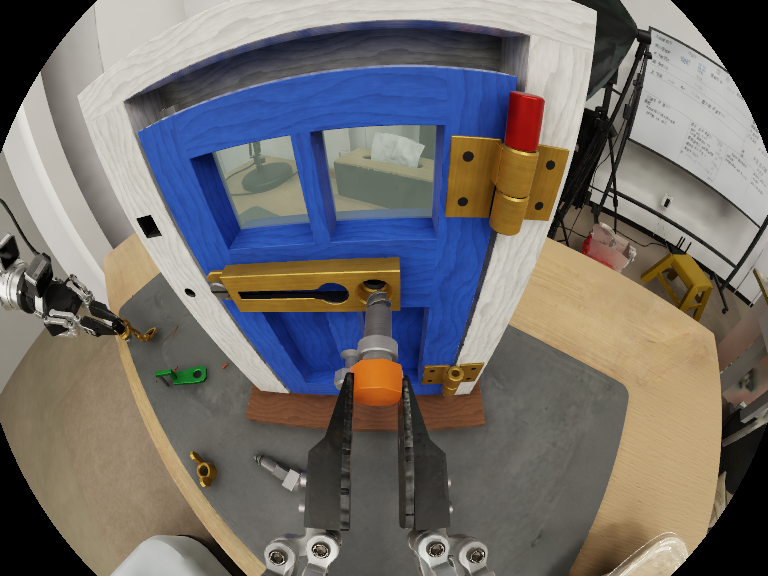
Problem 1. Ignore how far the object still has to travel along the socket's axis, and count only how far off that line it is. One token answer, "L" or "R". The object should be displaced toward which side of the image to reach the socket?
L

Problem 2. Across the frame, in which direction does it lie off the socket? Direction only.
right

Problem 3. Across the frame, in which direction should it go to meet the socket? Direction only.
left

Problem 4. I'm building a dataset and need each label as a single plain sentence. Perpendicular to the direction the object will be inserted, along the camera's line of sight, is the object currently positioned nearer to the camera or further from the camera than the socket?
It is positioned nearer to the camera.

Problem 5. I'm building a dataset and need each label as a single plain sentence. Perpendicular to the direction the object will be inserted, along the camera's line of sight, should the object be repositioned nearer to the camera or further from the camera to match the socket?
It should be repositioned further from the camera.

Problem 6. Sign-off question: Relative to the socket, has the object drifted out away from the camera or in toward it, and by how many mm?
In toward the camera, 2.5 mm
